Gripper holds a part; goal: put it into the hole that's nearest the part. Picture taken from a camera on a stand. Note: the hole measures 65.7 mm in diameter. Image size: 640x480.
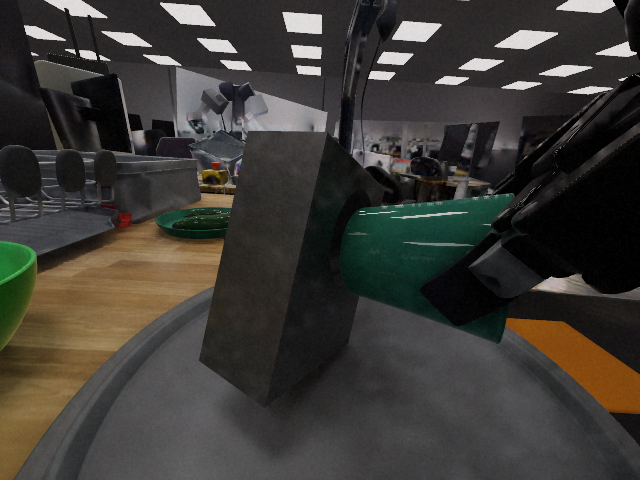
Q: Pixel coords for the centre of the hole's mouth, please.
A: (353, 238)

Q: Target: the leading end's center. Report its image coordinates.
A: (357, 249)

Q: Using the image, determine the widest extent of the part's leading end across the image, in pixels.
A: 80 px

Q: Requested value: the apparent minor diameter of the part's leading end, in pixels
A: 34 px

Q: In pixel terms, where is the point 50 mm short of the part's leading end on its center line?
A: (436, 260)

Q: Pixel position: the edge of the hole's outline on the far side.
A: (367, 242)

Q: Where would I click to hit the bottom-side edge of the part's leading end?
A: (351, 289)

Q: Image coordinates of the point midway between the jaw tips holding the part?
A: (437, 281)

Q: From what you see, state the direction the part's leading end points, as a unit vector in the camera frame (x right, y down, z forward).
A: [-0.84, -0.10, 0.54]

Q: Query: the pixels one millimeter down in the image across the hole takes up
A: 1.5

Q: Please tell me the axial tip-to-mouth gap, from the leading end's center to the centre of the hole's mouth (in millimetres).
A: 3.5 mm

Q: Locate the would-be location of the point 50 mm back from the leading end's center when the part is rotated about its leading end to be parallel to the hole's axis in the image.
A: (435, 269)

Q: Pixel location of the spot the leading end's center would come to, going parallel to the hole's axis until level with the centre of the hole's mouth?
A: (352, 248)

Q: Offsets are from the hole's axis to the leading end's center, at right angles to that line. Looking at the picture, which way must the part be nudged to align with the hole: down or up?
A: Up

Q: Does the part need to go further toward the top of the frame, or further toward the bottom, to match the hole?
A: Further toward the top

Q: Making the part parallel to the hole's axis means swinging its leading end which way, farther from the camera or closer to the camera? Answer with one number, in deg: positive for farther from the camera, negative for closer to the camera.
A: -4.4

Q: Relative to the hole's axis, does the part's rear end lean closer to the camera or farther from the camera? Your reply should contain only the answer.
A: Closer

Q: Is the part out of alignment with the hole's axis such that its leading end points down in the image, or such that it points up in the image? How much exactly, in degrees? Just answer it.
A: Down, 6.2°

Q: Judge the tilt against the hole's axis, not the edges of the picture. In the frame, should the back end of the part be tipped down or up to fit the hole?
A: down

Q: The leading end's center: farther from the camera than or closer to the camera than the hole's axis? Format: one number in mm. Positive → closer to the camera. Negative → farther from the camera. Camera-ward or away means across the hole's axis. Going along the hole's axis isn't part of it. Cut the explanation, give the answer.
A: -3.5

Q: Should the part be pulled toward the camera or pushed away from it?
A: pulled
